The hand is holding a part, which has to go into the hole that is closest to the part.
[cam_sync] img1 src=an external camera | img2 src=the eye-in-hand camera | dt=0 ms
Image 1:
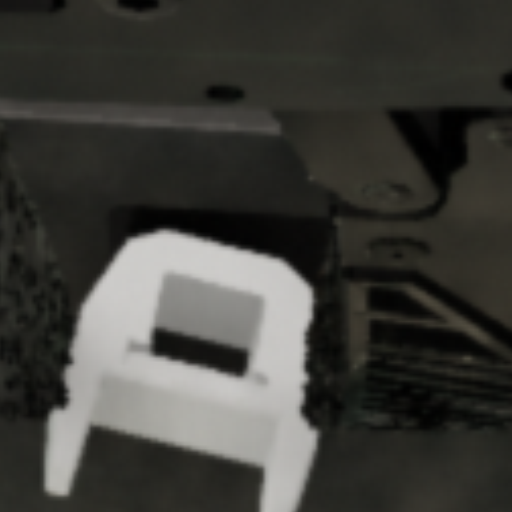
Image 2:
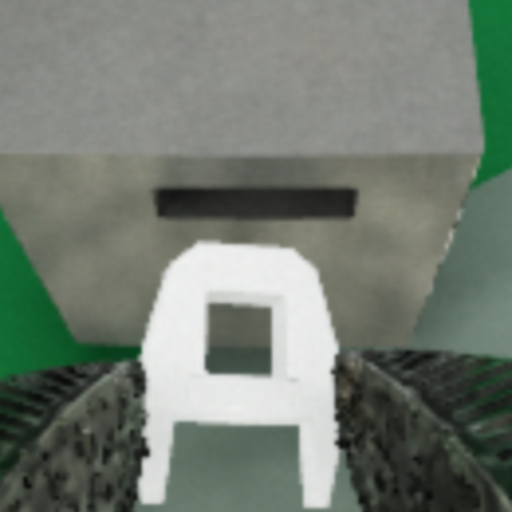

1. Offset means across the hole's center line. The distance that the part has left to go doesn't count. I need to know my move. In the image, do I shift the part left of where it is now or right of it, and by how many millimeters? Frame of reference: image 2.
Right of it, 1.6 mm
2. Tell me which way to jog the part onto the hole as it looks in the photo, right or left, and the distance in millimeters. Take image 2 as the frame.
Right, 1.6 millimeters
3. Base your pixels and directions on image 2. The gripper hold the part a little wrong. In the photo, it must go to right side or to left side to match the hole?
Right side
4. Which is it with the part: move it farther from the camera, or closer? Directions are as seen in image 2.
Move it farther from the camera, 3.8 mm.
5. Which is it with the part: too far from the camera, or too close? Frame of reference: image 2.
Too close to the camera, 3.8 mm.
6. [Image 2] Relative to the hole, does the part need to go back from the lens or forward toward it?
Back from the lens, 3.8 mm.
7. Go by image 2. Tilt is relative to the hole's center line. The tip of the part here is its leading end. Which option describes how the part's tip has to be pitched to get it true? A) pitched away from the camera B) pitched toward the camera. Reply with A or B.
A
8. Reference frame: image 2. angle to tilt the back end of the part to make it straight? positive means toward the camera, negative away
+7.2°
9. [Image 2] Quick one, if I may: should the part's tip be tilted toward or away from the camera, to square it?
Away
